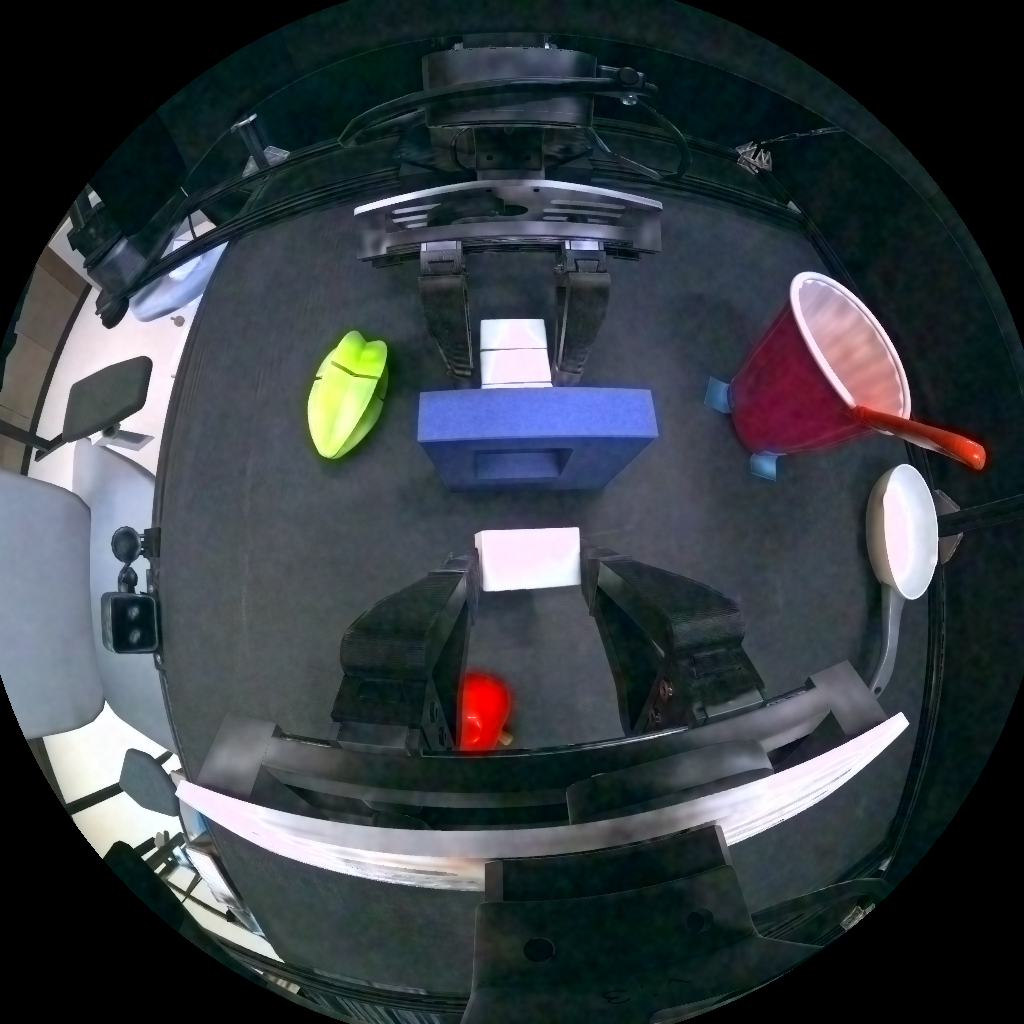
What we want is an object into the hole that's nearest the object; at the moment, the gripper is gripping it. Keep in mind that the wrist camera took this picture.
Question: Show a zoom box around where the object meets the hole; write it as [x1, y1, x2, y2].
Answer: [390, 350, 600, 560]
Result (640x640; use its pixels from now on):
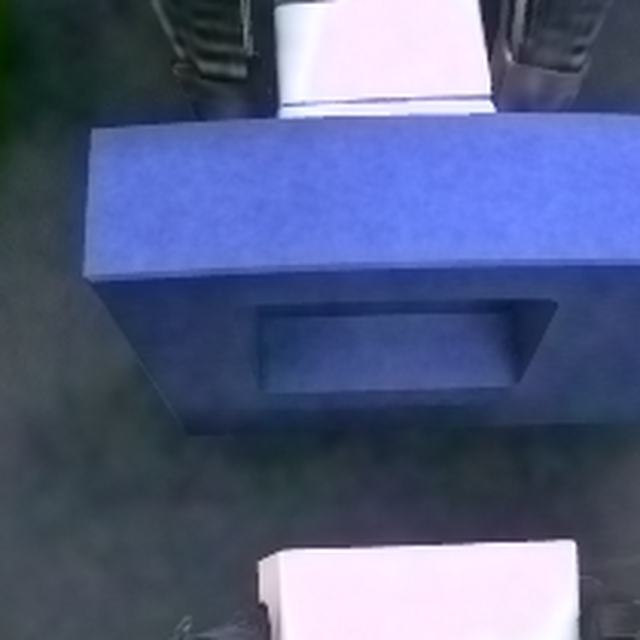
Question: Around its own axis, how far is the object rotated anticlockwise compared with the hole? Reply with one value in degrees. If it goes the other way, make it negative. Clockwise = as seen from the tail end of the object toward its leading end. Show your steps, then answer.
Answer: Across its leading end, its midline runs from [265, 555] to [536, 546]
Matched to the hole, that would run from [265, 556] to [541, 545]
So it's rolled about 8° clockwise
Answer: -8
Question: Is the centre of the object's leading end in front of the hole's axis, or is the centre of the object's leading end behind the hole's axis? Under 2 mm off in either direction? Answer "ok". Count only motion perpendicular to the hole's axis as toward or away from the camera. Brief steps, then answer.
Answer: Leading end at [404, 551], hole at [393, 350]
Gap along the axis ≈ 30.5 mm
Pushed straight in, it lands at [395, 332]
Its miss has a component of 18.3 px toward the viewer
Scale that way ≈ 2.12 px/mm
Offset = 18.3 / 2.12 = 8.6 mm
Answer: In front
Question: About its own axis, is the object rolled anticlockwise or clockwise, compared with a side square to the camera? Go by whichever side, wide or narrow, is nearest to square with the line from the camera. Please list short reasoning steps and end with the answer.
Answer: Across its leading end, its midline runs from [265, 555] to [536, 546]
Square to the camera, that would run from [266, 556] to [542, 545]
So it's rolled about 11° clockwise
Answer: Clockwise
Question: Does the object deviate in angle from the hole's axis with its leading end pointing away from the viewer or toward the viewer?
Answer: Toward
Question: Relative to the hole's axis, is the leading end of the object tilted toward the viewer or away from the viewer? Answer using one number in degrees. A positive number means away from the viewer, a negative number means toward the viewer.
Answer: -5
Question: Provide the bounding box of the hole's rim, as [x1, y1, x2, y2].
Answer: [231, 297, 563, 394]
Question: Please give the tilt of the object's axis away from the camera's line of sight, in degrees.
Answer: 88°
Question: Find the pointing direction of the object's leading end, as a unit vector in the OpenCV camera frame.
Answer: [-0.04, -1.00, 0.09]
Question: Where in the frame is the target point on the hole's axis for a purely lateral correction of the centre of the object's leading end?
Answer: [402, 558]
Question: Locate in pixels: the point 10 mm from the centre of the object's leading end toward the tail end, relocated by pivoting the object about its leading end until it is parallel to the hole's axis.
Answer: [407, 626]
